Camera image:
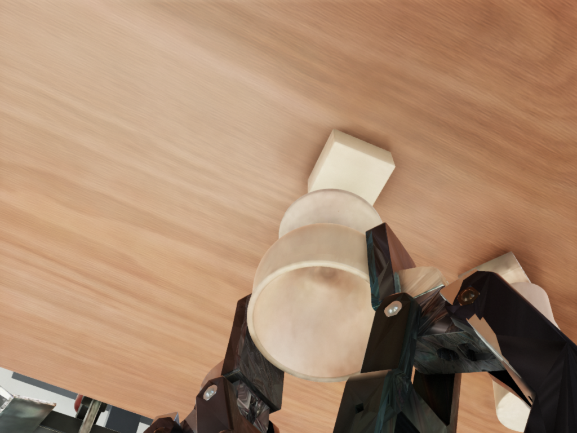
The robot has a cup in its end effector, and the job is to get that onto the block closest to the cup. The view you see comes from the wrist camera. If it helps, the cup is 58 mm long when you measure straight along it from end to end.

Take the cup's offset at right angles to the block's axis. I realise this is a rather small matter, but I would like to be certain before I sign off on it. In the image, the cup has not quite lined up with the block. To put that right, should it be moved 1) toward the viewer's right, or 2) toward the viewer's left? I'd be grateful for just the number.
1
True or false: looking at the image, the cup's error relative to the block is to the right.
False
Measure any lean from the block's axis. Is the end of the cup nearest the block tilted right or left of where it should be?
right
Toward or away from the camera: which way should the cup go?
Toward the camera
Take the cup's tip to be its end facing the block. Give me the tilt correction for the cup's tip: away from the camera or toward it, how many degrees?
Toward the camera, 6°
